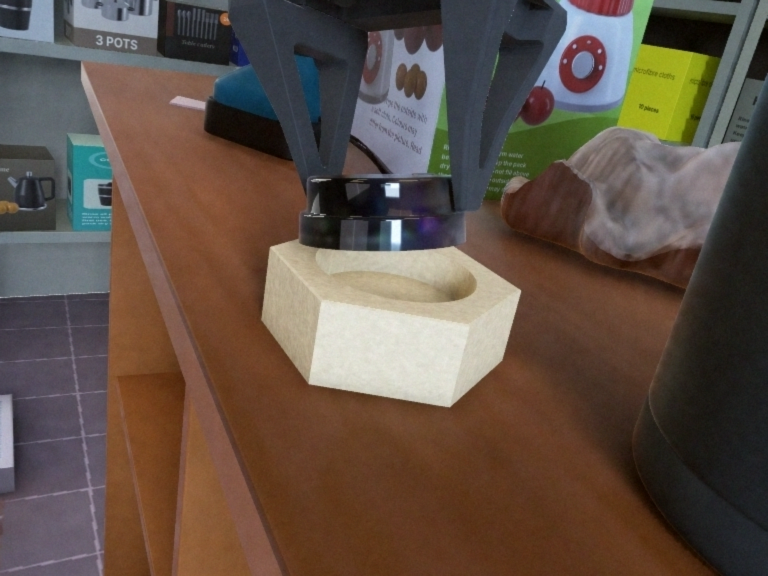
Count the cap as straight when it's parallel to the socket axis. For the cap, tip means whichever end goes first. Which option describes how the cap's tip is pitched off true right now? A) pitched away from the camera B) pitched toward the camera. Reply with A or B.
B

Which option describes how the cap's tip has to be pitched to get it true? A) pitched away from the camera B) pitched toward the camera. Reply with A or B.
A

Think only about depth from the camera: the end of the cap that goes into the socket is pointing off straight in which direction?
Toward the camera

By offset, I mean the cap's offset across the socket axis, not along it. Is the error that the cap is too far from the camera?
No

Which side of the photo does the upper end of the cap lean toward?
The left.

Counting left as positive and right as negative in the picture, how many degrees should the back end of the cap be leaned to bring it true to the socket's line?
-11°

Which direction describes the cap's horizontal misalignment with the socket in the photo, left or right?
Left

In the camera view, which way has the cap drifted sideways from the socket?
To the left

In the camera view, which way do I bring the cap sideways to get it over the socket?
To the right
